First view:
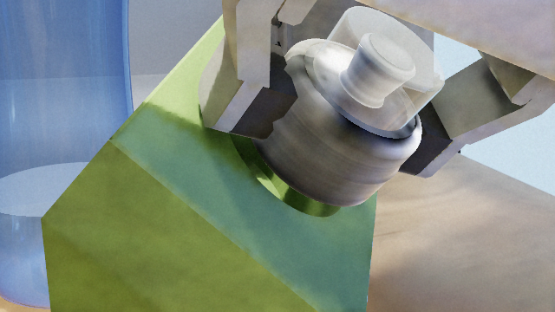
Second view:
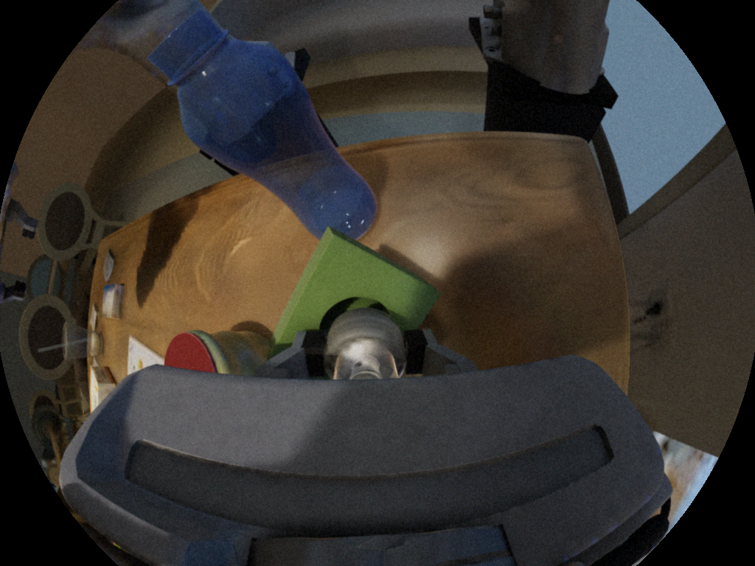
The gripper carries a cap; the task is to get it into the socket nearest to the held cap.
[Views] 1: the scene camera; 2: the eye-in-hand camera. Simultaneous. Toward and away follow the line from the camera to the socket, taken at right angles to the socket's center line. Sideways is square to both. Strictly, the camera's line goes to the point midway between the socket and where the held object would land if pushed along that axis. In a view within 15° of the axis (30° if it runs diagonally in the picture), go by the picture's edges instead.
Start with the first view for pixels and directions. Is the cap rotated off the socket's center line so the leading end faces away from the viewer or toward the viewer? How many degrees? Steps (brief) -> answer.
If it were straight, the cap would be seen about 64° from end-on
It's seen about 57° from end-on
Its back end leans 64 - 57 = 7° toward the viewer, so its leading end points away from the viewer
So: Away, 7°

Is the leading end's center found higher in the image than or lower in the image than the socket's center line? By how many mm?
Lower, 3.8 mm

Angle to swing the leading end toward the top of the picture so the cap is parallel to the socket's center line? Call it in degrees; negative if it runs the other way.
8
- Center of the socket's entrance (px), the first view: [287, 151]
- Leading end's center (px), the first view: [311, 148]
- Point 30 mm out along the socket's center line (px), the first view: [367, 79]
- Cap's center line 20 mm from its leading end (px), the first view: [353, 96]
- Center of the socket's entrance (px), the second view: [356, 331]
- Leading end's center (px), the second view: [364, 339]
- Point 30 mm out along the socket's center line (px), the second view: [368, 364]
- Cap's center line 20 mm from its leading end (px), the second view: [365, 361]
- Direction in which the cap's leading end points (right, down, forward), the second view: [-0.06, -0.35, 0.93]
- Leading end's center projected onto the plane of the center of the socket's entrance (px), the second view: [362, 334]
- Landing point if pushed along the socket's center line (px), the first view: [297, 161]

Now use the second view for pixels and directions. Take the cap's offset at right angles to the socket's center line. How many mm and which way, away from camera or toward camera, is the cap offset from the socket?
3.1 mm away from the camera.

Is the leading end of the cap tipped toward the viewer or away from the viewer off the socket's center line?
Away

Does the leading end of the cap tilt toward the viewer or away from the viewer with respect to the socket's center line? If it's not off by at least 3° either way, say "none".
Away
